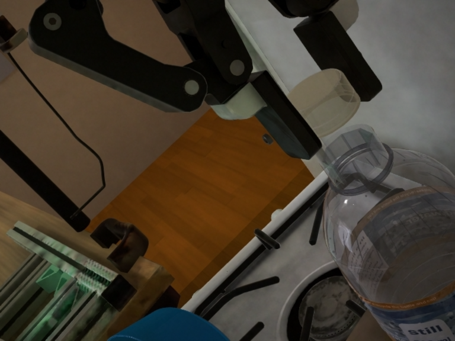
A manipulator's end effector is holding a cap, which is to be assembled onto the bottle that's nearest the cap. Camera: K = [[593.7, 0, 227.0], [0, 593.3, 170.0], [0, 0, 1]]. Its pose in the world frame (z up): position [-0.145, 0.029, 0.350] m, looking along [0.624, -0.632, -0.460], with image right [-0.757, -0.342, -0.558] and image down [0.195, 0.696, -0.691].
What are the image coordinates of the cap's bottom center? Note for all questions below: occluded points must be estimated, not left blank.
(328, 116)
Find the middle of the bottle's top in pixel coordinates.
(346, 147)
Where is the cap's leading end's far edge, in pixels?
(319, 103)
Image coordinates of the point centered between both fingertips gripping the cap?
(335, 124)
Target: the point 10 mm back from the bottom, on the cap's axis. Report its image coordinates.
(315, 96)
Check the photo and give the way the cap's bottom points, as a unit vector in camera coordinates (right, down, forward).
[0.56, 0.71, 0.42]
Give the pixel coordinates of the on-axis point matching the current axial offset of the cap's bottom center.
(329, 122)
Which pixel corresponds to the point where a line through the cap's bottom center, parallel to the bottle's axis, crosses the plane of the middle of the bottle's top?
(344, 141)
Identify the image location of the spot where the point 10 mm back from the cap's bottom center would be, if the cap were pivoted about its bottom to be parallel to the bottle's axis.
(315, 96)
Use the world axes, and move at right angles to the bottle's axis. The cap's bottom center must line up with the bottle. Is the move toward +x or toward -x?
-x
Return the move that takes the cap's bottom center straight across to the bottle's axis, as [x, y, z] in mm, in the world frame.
[-2.0, 4.4, 0.0]
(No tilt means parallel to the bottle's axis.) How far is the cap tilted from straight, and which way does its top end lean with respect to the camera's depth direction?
2 degrees, top end away from the camera
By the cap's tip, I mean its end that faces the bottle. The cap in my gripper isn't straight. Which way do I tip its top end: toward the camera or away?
Toward the camera.
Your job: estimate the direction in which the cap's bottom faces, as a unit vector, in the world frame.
[-0.02, 0.03, -1.00]
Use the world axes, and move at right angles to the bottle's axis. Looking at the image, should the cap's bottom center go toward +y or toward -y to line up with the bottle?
+y
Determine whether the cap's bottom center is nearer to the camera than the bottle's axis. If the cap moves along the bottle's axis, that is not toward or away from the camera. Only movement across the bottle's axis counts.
No
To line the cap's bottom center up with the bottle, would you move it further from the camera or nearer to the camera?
Nearer
